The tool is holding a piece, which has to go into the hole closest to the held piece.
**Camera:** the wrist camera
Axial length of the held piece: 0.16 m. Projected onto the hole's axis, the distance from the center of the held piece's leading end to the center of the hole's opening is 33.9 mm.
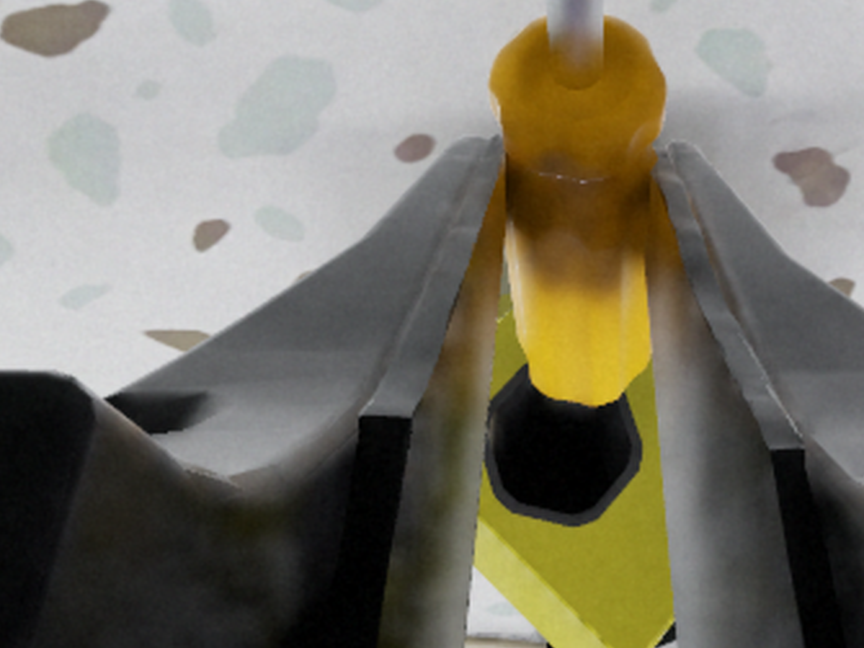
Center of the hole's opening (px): (559,439)
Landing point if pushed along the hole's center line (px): (573,416)
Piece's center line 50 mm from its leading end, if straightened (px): (612,191)
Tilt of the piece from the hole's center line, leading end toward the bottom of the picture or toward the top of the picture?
Down
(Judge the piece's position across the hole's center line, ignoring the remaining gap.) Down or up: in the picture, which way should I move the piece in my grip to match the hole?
down
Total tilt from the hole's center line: 5.4°
